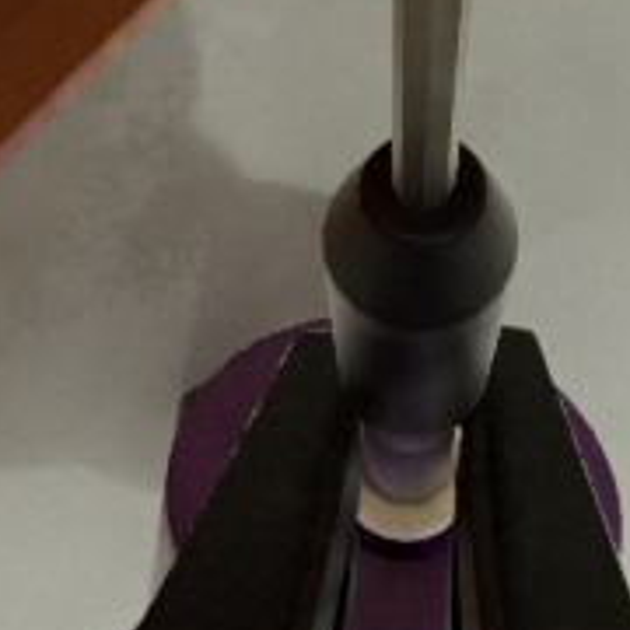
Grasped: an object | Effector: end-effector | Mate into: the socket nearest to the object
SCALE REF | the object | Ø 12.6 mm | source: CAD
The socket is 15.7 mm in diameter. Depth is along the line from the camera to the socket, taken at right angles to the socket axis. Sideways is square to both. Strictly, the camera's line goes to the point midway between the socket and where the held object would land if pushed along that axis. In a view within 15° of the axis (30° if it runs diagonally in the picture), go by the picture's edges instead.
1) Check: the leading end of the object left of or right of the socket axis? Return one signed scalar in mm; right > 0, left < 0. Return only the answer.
-0.1
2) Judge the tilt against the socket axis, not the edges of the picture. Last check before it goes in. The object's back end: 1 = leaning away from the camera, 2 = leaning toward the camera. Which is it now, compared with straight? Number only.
2
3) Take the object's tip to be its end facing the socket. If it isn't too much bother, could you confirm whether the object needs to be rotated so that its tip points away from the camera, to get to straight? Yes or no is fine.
No
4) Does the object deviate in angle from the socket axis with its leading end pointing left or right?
Right
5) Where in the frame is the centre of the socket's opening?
(401, 494)
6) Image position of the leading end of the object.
(406, 482)
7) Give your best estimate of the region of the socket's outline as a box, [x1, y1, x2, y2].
[326, 431, 475, 561]
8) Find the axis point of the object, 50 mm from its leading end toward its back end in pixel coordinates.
(412, 384)
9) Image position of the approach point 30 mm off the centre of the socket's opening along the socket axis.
(471, 342)
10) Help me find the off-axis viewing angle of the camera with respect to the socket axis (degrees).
30°
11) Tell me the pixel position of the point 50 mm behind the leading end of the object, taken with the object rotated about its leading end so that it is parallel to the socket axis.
(542, 176)
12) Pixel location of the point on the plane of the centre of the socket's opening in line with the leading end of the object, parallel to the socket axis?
(400, 495)
